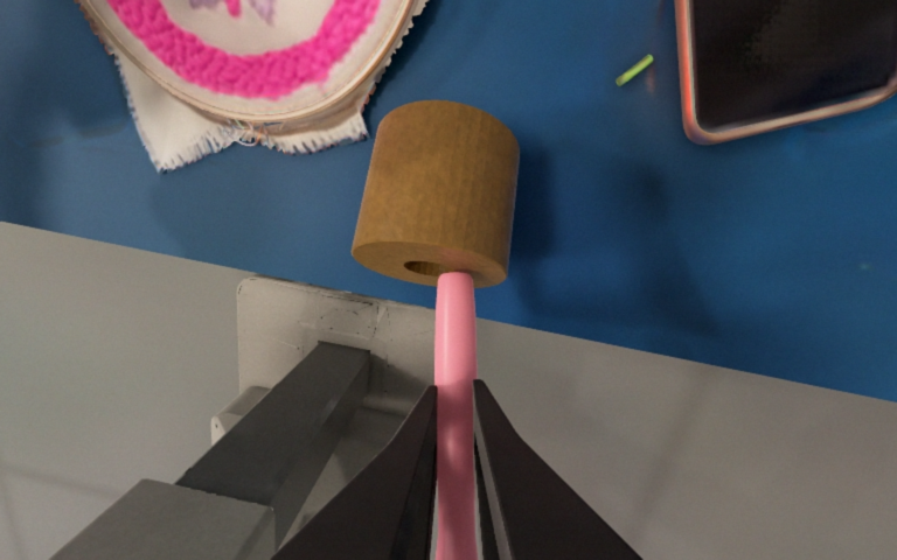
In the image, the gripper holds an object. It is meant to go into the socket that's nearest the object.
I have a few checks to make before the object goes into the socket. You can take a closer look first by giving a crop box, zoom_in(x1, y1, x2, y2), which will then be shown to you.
zoom_in(360, 210, 570, 420)
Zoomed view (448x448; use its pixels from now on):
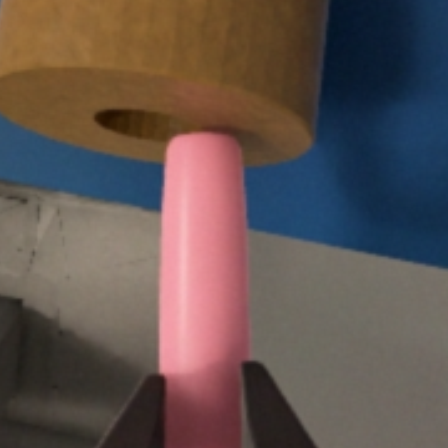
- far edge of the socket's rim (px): [148, 140]

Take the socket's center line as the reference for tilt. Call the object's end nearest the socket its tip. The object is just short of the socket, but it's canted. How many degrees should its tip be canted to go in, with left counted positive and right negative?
-8°

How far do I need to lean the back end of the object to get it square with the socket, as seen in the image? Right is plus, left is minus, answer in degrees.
-8°

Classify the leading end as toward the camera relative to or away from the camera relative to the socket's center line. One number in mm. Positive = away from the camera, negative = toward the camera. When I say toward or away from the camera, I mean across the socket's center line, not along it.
-6.2

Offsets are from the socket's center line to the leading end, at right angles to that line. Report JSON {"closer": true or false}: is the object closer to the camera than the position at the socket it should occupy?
{"closer": true}
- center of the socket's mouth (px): [148, 126]
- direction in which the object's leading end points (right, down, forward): [0.00, -0.97, 0.23]
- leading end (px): [203, 141]
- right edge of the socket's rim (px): [203, 134]
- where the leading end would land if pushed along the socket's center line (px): [206, 125]
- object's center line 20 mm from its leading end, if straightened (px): [186, 267]
